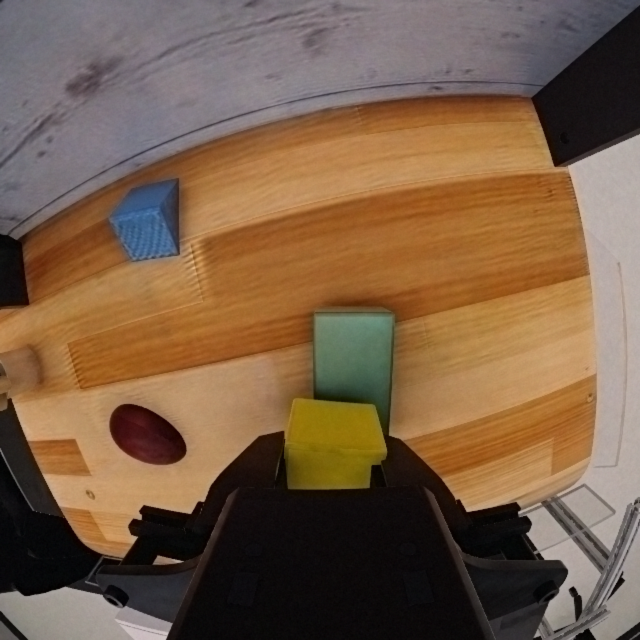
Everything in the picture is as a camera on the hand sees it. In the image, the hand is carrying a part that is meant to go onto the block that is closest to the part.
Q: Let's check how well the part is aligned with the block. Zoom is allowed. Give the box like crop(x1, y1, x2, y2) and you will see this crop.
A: crop(140, 260, 510, 630)
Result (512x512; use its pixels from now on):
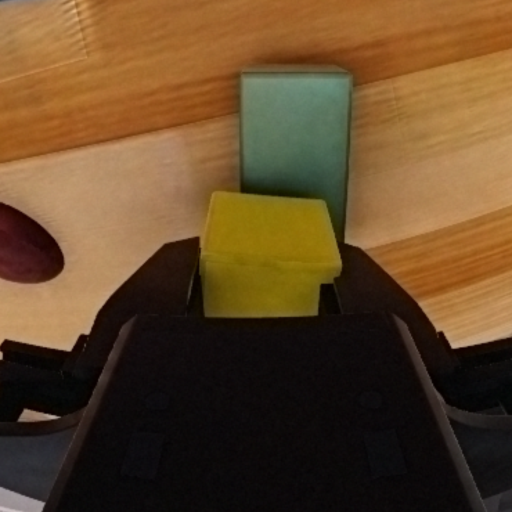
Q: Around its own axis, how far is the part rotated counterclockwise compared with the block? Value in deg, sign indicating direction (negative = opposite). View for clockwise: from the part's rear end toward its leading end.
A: -6
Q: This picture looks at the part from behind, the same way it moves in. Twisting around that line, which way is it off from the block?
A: Clockwise.
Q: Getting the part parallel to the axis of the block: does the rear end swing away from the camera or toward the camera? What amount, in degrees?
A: Toward, 8°
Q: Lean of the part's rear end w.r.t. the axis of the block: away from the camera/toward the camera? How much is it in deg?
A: Away, 8°
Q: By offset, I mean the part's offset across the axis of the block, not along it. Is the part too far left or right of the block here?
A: left
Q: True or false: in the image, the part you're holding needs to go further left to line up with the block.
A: False
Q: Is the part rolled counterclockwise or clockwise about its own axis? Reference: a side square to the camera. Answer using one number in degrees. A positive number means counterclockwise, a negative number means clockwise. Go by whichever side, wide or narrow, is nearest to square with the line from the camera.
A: -7
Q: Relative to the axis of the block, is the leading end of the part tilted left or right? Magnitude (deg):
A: 0°
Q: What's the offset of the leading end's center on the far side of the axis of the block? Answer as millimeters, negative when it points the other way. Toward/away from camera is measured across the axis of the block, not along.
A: +13.7
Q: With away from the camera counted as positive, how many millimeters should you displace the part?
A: -13.7 mm
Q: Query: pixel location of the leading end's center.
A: [263, 240]
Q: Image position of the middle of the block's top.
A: [294, 185]
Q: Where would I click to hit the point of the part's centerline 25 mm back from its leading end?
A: [264, 302]
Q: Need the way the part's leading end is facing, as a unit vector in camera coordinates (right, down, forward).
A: [0.02, -0.25, 0.97]
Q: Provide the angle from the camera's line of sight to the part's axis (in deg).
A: 35°
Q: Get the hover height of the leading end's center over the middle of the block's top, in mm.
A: 4.3 mm
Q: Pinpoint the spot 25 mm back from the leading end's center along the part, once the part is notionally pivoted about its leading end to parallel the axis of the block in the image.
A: [262, 291]
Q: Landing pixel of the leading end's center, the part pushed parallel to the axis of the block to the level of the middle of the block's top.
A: [263, 234]
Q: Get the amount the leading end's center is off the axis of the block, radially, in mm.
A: 16.7 mm
